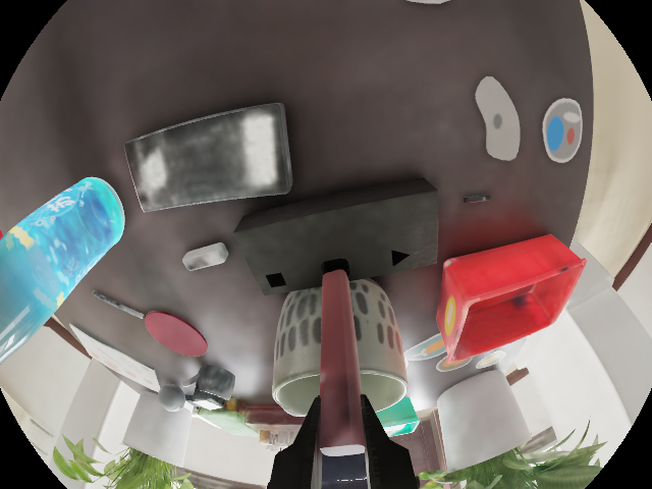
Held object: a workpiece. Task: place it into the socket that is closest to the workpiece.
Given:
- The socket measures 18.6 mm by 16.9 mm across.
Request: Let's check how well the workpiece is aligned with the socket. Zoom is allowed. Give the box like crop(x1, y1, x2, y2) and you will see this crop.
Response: crop(250, 240, 390, 380)
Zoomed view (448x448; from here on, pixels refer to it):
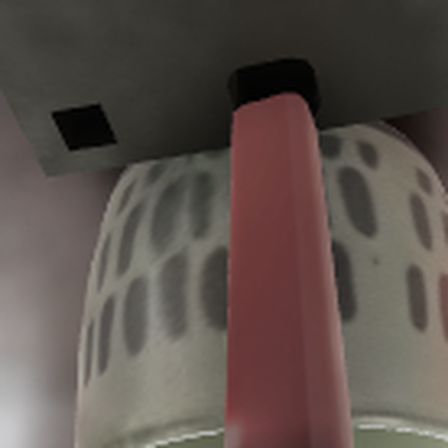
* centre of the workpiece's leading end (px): (274, 126)
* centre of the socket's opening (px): (274, 93)
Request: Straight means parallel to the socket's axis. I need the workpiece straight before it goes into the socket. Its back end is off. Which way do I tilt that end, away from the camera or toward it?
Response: Away from the camera.
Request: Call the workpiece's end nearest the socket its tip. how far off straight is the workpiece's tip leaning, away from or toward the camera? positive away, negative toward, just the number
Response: +6°
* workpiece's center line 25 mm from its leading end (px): (278, 202)
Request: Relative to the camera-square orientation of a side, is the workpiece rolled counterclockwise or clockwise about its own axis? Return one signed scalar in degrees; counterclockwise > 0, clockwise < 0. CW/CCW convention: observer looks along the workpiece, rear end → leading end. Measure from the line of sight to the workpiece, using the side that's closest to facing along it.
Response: 16
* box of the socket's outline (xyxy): [227, 58, 320, 127]
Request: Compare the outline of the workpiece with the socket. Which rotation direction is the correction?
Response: Clockwise
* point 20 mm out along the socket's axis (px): (279, 159)
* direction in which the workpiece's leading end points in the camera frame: [0.00, -0.45, 0.89]
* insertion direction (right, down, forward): [-0.01, -0.55, 0.84]
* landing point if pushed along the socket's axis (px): (274, 119)
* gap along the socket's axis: 2.3 mm
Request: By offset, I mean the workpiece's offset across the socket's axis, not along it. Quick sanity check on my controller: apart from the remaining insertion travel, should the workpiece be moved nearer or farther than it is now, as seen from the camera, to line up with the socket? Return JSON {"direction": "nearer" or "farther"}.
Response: {"direction": "nearer"}
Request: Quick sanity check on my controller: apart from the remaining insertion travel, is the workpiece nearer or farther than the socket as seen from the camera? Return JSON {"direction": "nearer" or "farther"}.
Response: {"direction": "farther"}
